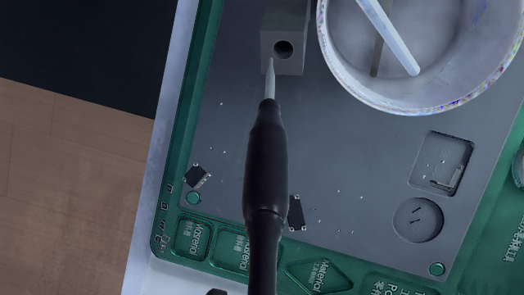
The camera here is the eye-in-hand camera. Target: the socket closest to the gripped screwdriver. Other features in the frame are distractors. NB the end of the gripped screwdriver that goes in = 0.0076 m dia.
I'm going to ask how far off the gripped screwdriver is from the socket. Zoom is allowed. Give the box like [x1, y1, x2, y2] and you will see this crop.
[230, 10, 330, 110]
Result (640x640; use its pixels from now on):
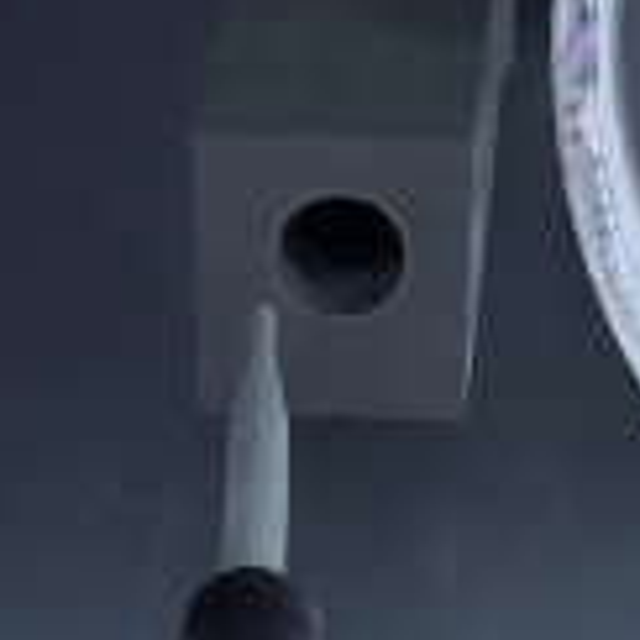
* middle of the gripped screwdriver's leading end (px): (264, 305)
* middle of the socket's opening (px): (340, 257)
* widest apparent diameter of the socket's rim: 131 px
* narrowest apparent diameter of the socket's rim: 120 px
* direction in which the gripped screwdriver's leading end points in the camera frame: [0.03, -0.62, 0.78]
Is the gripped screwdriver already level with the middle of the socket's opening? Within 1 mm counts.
no
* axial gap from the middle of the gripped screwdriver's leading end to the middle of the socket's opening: 11.0 mm
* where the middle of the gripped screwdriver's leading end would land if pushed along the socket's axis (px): (281, 227)
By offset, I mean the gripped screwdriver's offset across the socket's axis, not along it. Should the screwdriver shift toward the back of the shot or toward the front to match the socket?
Toward the back
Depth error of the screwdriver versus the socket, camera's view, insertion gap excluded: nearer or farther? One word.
nearer
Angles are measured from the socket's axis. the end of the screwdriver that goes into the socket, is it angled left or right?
left
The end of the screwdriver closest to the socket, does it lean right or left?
It leans left.
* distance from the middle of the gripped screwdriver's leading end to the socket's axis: 4.2 mm
